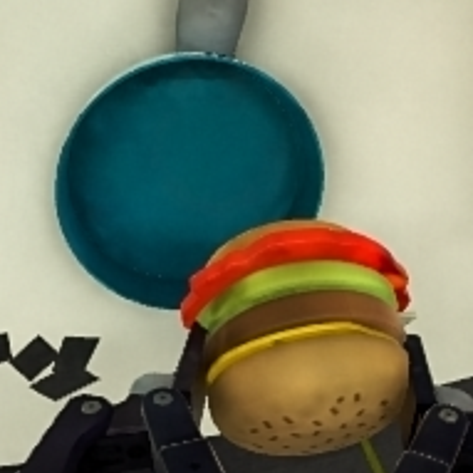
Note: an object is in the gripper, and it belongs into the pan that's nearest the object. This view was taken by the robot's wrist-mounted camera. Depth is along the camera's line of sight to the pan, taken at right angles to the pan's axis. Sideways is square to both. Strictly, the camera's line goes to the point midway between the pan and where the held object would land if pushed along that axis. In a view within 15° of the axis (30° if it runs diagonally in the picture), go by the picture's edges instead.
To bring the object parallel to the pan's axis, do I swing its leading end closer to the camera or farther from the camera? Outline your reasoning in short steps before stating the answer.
If it were straight, the object would be seen about 35° from end-on
It's seen about 56° from end-on
Its tail end leans 56 - 35 = 21° farther from the camera, so its leading end points closer to the camera
Final answer: farther
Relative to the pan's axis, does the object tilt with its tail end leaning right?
no
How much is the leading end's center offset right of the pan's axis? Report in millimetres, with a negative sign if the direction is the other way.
18.8
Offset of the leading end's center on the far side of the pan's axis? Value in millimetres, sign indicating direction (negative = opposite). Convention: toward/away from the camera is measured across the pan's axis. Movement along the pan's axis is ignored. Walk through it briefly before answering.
Leading end at [285, 269], pan at [193, 193]
Gap along the axis ≈ 47.2 mm
Pushed straight in, it lands at [254, 214]
Its miss has a component of 45.7 px farther from the camera
Scale that way ≈ 2.13 px/mm
Offset = 45.7 / 2.13 = 21.5 mm
Final answer: 21.5
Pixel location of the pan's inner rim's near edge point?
[132, 74]
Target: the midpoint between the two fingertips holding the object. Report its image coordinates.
[306, 342]
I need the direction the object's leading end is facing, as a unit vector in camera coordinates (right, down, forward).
[-0.14, -0.80, 0.59]
